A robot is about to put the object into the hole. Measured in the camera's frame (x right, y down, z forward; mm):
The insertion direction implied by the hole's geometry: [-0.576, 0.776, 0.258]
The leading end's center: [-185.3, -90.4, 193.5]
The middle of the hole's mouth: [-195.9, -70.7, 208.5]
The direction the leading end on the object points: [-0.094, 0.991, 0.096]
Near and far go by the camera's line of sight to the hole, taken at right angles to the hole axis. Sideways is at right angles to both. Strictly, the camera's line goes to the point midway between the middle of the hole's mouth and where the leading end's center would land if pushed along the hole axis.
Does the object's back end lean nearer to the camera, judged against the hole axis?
No
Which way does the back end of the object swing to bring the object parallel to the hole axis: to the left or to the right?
Right
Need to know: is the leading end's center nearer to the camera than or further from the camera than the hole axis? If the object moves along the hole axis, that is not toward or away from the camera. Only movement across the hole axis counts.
Nearer
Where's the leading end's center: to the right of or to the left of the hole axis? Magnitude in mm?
Left, 8.6 mm
